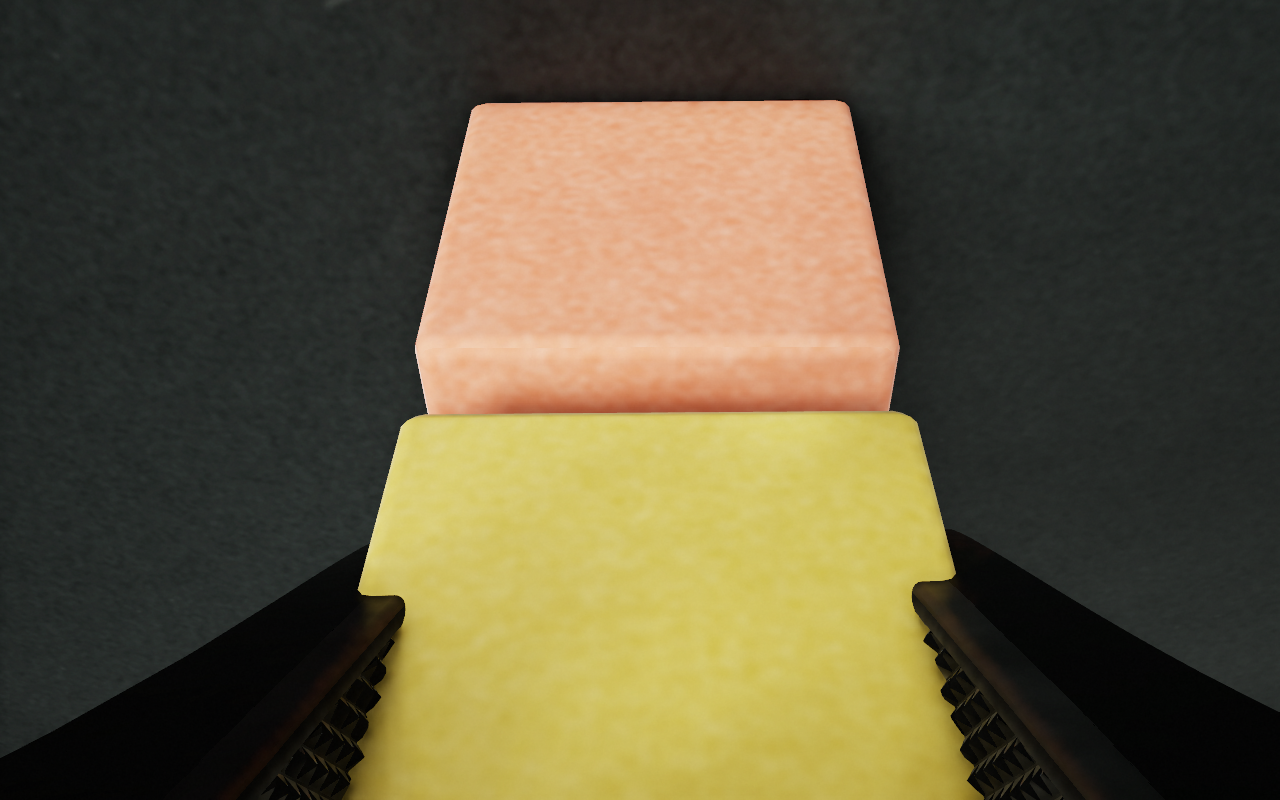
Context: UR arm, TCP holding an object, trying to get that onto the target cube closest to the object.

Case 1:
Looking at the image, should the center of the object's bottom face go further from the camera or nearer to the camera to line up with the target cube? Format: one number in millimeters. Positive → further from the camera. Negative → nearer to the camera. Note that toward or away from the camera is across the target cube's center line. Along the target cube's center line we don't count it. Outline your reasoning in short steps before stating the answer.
Leading end at [660, 580], target cube at [656, 512]
Gap along the axis ≈ 6.6 mm
Pushed straight on, it lands at [662, 514]
Its miss has a component of 2.0 px further from the camera
Scale that way ≈ 8.3 px/mm
Offset = 2.0 / 8.3 = 0.2 mm
Answer: -0.2

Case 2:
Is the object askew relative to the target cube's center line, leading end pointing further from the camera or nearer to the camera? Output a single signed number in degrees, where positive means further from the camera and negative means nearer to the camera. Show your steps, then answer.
If it were straight, the object would be seen about 52° from end-on
It's seen about 48° from end-on
Its back end leans 52 - 48 = 4° nearer to the camera, so its leading end points further from the camera
Answer: 4

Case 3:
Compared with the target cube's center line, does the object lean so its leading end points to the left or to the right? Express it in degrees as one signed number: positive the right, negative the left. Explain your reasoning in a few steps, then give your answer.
Leading end at [660, 580]
10 mm back along its center line: [660, 688]
If it were straight, that would be at [658, 694]
The difference has a component of 2.2 px to the right
At about 14.39 px/mm, that's 2.2 / 14.39 = 0.2 mm
Its back end leans asin(0.2 / 10) = 1° that way, so its leading end points to the left
Answer: -1

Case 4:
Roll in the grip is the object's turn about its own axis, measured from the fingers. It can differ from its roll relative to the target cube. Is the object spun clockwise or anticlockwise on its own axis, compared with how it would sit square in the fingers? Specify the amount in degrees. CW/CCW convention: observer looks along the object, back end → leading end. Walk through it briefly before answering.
Across its leading end, its midline runs from [434, 581] to [889, 579]
Square in the fingers, that would run from [435, 585] to [889, 575]
So it's rolled about 1° clockwise
Answer: 1° clockwise

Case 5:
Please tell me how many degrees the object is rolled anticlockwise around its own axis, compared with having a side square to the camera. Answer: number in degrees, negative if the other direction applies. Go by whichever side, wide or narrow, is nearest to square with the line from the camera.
1

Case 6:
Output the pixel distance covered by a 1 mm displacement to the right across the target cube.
12.5

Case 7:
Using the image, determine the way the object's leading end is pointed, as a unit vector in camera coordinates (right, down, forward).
[0.02, -0.63, 0.78]

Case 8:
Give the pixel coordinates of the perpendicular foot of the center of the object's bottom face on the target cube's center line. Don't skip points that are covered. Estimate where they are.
[655, 578]
